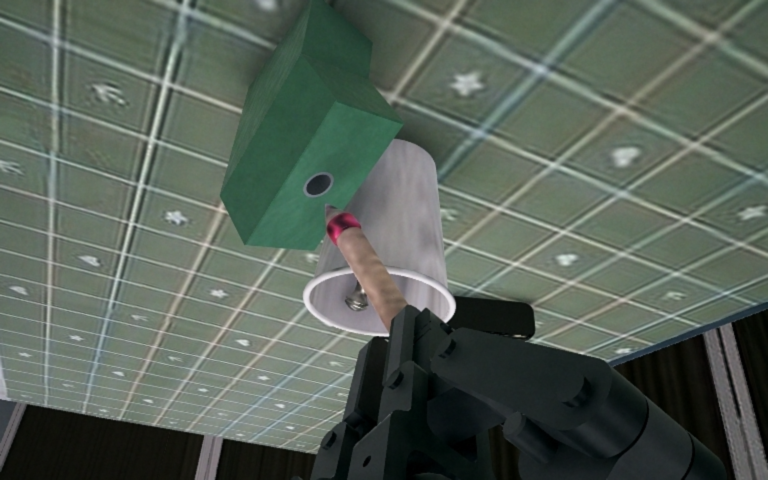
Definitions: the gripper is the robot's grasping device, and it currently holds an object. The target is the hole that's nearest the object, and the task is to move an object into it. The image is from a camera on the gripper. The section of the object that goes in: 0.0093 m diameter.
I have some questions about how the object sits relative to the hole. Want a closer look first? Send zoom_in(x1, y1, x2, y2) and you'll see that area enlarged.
zoom_in(230, 170, 380, 320)
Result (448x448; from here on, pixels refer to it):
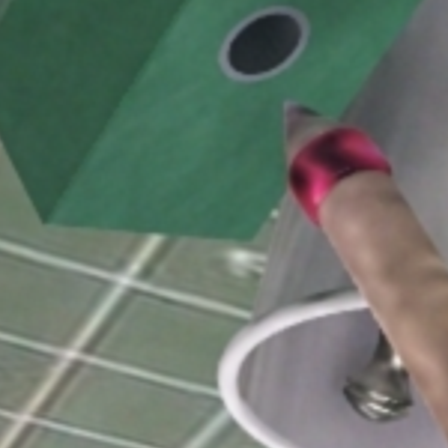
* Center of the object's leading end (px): (287, 101)
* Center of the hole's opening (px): (264, 44)
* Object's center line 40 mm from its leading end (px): (429, 329)
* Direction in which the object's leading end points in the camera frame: [-0.47, -0.70, 0.53]
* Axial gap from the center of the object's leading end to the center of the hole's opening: 7.0 mm
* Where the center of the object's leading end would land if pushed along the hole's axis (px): (264, 66)
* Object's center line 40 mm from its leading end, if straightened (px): (432, 328)
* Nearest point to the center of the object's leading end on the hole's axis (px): (287, 80)
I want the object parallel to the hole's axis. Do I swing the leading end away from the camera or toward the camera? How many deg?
0°
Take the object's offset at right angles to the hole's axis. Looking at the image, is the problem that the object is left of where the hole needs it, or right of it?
It's left of it.
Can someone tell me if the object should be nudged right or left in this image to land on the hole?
It should be nudged right.
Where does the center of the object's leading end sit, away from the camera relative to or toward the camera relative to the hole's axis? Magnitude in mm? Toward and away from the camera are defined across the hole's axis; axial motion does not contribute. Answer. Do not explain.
Away, 3.7 mm
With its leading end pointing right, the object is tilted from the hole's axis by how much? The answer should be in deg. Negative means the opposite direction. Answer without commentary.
0
